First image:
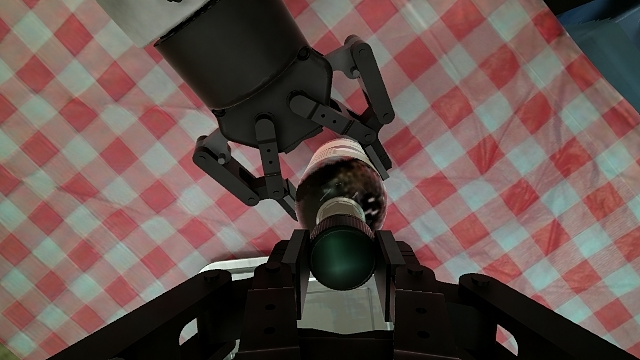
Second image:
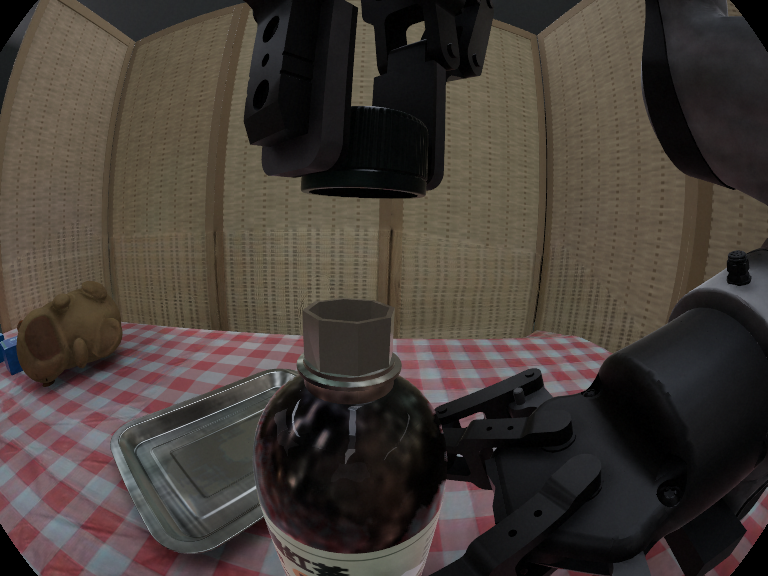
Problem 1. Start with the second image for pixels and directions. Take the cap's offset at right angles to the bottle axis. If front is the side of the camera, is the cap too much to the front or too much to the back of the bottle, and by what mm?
Too much to the front, 3.4 mm.
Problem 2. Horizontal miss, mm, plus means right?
2.7 mm
